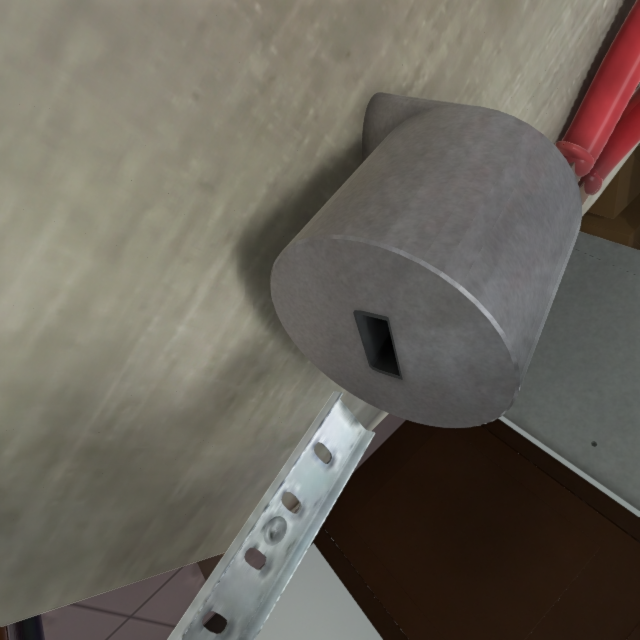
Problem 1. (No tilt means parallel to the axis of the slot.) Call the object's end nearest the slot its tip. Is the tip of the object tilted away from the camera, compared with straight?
No
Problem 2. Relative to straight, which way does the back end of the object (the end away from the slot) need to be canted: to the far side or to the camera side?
Camera side
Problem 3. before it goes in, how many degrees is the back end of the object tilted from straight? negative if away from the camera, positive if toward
-2.4°
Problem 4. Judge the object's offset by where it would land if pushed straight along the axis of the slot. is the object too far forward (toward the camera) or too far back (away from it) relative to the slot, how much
too far back, 6.6 mm
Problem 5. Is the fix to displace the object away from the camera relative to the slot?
No
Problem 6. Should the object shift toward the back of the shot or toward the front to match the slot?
Toward the front
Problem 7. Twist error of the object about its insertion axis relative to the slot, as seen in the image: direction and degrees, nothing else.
counterclockwise 20.9°
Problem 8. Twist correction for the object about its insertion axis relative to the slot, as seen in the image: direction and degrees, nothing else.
clockwise 20.9°
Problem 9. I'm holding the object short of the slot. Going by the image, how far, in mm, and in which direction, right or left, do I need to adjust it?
3.5 mm, left
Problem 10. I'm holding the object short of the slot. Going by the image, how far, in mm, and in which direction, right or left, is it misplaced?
3.5 mm, right
